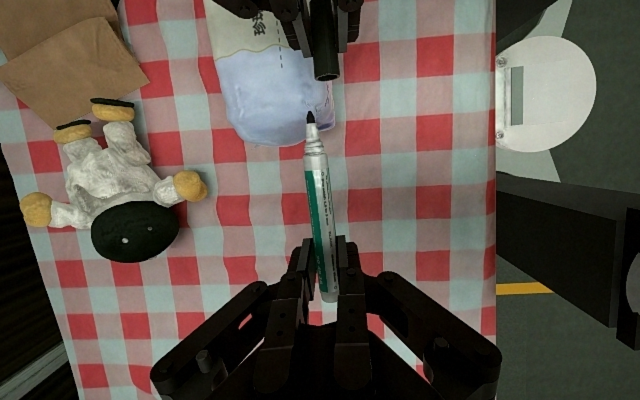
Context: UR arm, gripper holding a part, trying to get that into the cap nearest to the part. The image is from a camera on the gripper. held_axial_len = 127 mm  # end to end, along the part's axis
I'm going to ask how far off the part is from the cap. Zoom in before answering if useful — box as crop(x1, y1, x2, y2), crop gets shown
crop(250, 30, 360, 140)
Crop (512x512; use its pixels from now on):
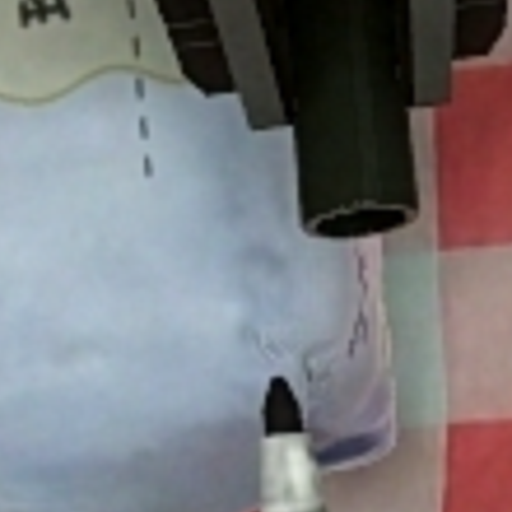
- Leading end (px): [277, 376]
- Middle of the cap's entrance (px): [360, 222]
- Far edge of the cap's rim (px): [360, 234]
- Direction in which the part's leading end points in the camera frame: [-0.12, -0.97, -0.21]
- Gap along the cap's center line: 20.0 mm
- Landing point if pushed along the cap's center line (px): [259, 215]
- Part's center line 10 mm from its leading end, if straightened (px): [286, 454]
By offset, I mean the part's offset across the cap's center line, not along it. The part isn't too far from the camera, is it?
No, it isn't.
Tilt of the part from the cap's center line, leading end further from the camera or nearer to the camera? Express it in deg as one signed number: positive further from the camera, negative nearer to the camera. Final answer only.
-2
